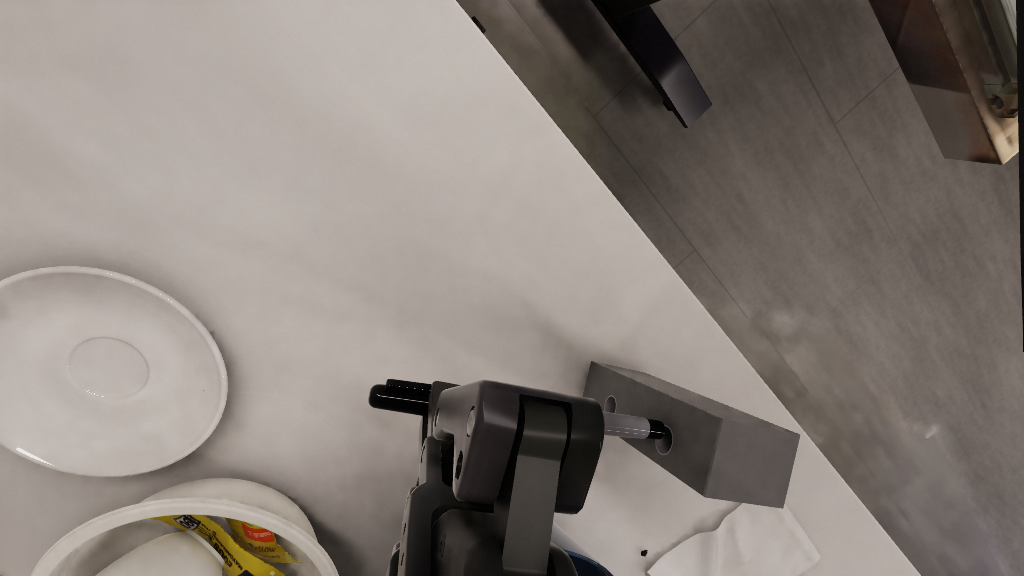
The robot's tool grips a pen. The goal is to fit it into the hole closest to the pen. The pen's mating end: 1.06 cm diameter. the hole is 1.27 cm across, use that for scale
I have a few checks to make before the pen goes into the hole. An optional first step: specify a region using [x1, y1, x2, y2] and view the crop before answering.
[600, 370, 700, 470]
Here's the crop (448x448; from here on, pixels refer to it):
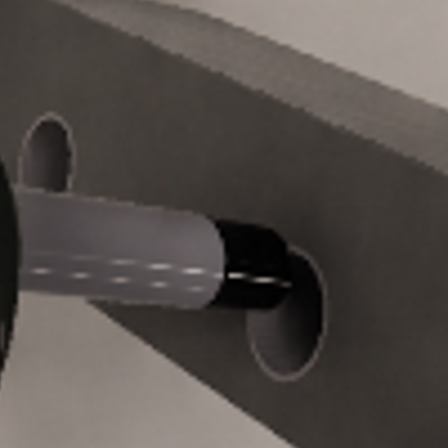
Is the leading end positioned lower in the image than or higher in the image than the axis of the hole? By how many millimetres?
4.1 mm higher
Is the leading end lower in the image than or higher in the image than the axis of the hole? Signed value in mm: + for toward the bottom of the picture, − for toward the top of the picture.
-4.1
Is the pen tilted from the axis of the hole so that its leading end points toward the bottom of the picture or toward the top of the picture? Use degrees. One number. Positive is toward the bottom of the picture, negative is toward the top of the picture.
-3
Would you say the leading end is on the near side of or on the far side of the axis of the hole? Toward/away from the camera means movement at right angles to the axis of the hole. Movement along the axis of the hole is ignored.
far side
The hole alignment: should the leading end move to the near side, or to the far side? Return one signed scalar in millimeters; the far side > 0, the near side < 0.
-1.9
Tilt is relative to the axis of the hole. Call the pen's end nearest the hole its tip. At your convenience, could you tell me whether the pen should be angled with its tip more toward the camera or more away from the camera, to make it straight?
Toward
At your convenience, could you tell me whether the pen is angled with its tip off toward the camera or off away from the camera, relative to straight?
Away
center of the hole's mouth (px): [286, 312]
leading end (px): [268, 269]
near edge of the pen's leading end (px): [296, 274]
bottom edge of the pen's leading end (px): [266, 312]
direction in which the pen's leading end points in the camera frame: [0.92, 0.20, 0.34]
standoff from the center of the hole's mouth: 1.4 mm
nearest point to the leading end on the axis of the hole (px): [275, 310]
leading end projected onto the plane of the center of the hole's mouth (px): [279, 271]
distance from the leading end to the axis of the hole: 4.5 mm
